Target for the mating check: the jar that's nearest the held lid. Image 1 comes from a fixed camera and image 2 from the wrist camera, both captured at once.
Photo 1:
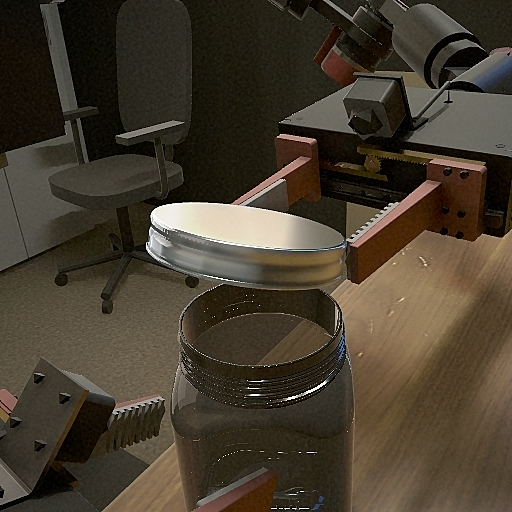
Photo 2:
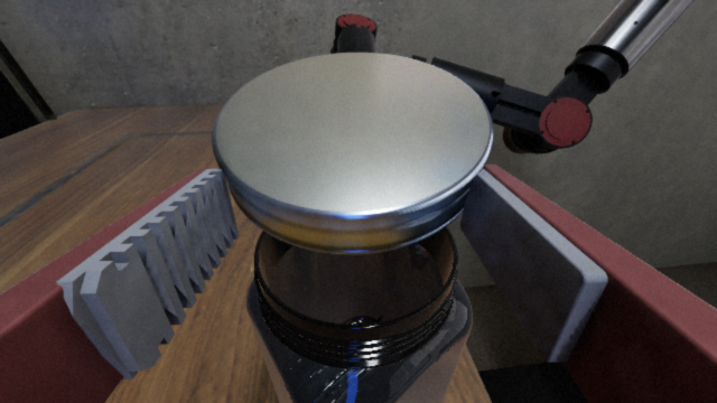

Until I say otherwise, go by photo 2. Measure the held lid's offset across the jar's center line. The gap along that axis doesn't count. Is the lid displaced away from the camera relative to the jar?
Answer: Yes
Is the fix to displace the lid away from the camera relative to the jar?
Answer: No
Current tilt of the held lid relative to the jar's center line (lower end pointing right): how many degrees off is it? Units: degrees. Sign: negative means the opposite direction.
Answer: 1
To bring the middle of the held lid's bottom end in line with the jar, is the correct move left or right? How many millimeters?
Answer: 0 mm
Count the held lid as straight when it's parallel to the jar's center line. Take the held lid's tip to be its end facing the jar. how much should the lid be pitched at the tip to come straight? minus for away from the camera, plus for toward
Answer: +17°
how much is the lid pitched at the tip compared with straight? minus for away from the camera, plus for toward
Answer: -17°
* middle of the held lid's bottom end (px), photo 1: x=244, y=258
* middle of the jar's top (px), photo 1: x=260, y=315
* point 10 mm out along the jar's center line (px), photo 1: x=259, y=297
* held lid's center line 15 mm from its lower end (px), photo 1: x=249, y=224
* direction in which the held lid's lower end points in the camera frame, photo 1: [-0.15, 0.96, 0.25]
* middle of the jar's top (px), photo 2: x=356, y=237
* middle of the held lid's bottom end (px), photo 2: x=355, y=149
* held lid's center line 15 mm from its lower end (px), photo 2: x=354, y=111
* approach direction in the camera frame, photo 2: [0.00, 0.83, 0.55]
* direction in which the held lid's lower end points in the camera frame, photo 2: [0.02, 0.64, 0.77]
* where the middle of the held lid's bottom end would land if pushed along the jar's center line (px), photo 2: x=356, y=225
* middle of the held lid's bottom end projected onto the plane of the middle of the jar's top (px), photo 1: x=249, y=323
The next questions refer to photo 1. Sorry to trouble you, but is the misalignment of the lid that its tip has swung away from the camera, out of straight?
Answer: No
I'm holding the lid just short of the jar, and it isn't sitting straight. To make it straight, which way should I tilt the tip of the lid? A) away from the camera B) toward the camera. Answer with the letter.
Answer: A
